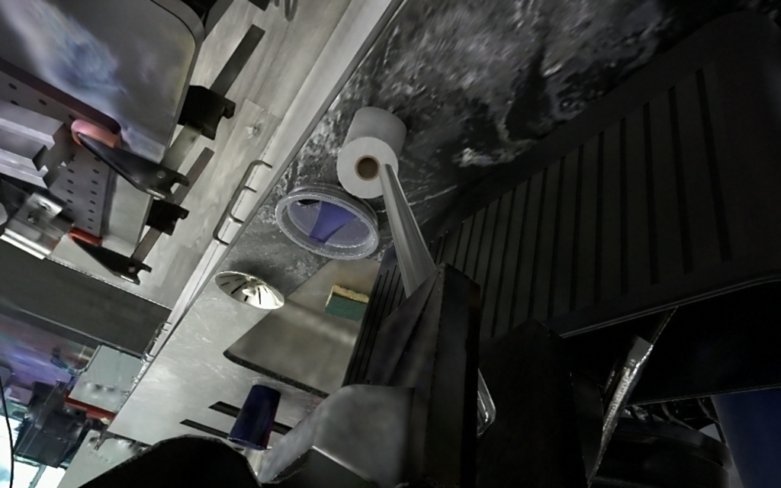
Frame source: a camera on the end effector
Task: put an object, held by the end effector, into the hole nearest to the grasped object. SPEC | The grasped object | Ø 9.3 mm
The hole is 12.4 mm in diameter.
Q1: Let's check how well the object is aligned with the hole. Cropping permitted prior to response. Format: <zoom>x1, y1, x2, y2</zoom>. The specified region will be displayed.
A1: <zoom>340, 120, 440, 220</zoom>
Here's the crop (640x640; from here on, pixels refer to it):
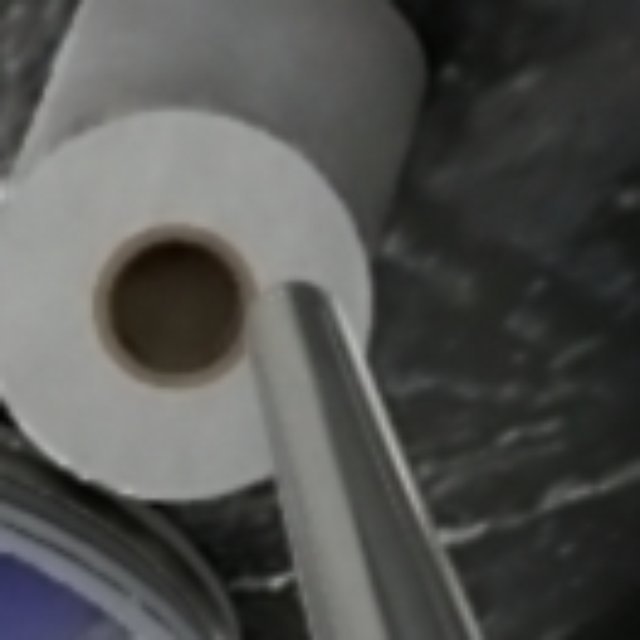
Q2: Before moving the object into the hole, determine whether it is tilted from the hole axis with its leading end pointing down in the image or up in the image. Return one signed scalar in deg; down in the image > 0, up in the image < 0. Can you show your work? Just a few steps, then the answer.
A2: Leading end at (295, 332)
50 mm back along its center line: (332, 447)
If it were straight, that would be at (334, 426)
The difference has a component of 21.0 px down in the image
At about 13.37 px/mm, that's 21.0 / 13.37 = 1.6 mm
Its tail end leans asin(1.6 / 50) = 2° that way, so its leading end points up in the image
=> -2
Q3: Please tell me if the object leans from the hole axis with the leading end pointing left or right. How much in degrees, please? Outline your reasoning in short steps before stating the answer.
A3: Leading end at (295, 332)
50 mm back along its center line: (332, 447)
If it were straight, that would be at (334, 426)
The difference has a component of 1.8 px left
At about 13.55 px/mm, that's 1.8 / 13.55 = 0.1 mm
Its tail end leans asin(0.1 / 50) = 0° that way
=> 0°
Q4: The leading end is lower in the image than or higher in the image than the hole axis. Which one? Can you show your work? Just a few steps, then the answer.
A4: Leading end at (295, 332), hole at (176, 307)
Gap along the axis ≈ 8.8 mm
Pushed straight in, it lands at (289, 318)
Its miss has a component of 12.2 px down in the image
Scale that way ≈ 10.91 px/mm
Offset = 12.2 / 10.91 = 1.1 mm
=> lower
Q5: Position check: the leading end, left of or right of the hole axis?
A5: right
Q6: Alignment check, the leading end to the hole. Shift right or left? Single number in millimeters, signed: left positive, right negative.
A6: 10.3
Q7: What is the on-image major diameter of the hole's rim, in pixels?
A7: 137 px
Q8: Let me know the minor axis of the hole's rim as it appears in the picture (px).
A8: 135 px
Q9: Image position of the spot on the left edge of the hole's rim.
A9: (107, 308)
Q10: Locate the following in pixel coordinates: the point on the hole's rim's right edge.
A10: (244, 306)
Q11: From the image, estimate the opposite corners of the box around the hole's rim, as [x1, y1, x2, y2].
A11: [108, 239, 244, 374]
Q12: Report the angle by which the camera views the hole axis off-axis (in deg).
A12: 8°
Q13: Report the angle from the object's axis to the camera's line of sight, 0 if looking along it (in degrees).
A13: 10°
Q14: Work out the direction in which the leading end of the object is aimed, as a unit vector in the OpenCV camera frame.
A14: [-0.06, -0.31, 0.95]
